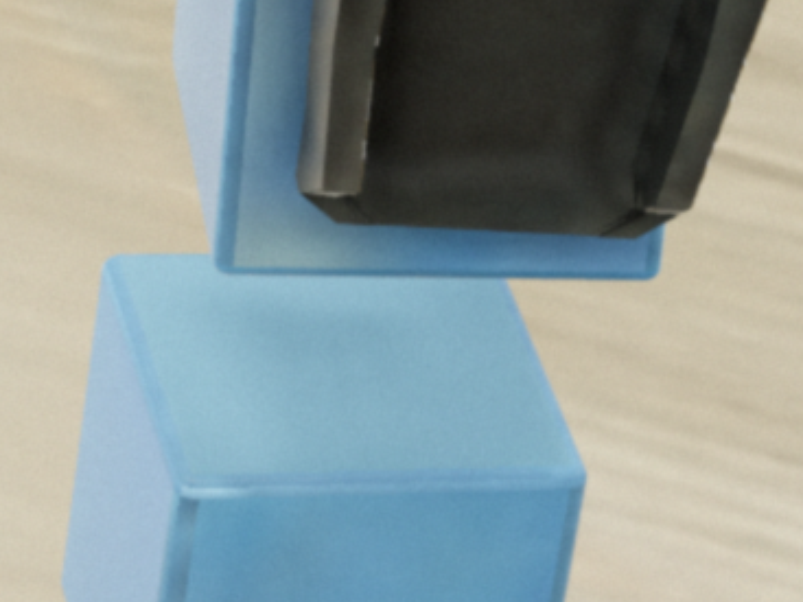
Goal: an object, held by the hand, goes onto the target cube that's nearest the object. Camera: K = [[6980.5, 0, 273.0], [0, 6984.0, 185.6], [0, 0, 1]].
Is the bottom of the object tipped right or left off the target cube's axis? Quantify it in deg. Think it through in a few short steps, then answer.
Bottom at (410, 169)
10 mm back along its center line: (422, 40)
If it were straight, that would be at (429, 45)
The difference has a component of 7.2 px left
At about 14.88 px/mm, that's 7.2 / 14.88 = 0.5 mm
Its top leans asin(0.5 / 10) = 3° that way, so its bottom points right
=> right, 3 degrees
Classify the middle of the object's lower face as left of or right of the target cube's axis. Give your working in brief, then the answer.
Bottom at (410, 169), target cube at (342, 359)
Gap along the axis ≈ 18.5 mm
Pushed straight on, it lands at (375, 390)
Its miss has a component of 36.8 px right
Scale that way ≈ 14.37 px/mm
Offset = 36.8 / 14.37 = 2.6 mm
=> right
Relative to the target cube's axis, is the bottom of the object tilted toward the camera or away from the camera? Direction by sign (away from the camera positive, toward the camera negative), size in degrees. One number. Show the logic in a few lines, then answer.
Bottom at (410, 169)
10 mm back along its center line: (422, 40)
If it were straight, that would be at (429, 45)
The difference has a component of 3.8 px away from the camera
At about 7.79 px/mm, that's 3.8 / 7.79 = 0.5 mm
Its top leans asin(0.5 / 10) = 3° that way, so its bottom points toward the camera
=> -3
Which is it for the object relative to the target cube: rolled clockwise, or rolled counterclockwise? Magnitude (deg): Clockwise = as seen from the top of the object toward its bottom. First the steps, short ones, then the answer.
Across its bottom, its midline runs from (189, 166) to (629, 172)
Matched to the target cube, that would run from (193, 179) to (623, 160)
So it's rolled about 7° clockwise
=> clockwise, 7 degrees
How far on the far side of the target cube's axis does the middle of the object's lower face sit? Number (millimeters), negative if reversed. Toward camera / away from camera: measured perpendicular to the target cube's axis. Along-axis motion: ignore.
-3.2
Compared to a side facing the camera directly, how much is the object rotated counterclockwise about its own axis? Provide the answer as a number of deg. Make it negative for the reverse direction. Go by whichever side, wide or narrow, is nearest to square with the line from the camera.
10
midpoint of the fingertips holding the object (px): (461, 48)
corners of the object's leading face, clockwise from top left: (169, 57), (597, 64), (662, 286), (210, 280)
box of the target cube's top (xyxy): [97, 240, 596, 487]
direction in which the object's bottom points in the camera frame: [-0.08, 0.86, 0.50]
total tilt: 4 degrees
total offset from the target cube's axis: 4.1 mm
